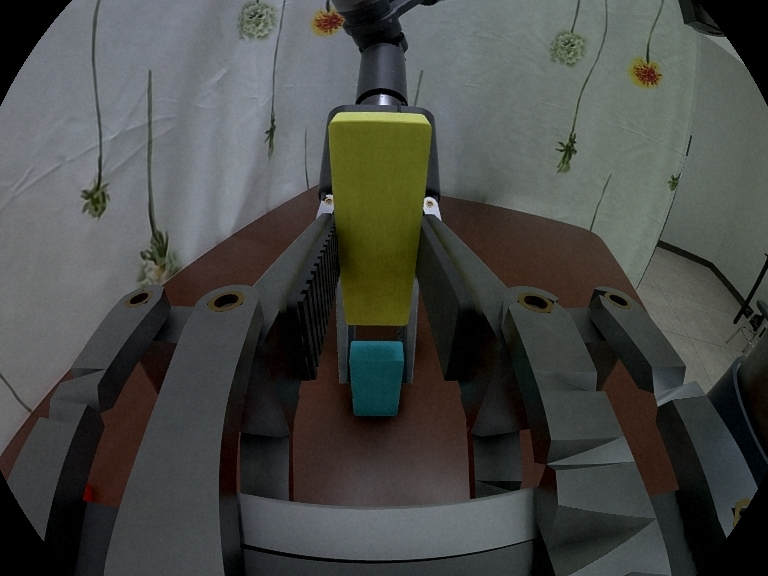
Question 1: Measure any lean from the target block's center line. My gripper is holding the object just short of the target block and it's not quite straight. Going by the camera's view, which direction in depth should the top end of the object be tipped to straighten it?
Away from the camera

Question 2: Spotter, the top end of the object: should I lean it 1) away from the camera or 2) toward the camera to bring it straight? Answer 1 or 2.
1

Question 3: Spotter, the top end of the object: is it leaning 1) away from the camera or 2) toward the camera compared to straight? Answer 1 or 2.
2
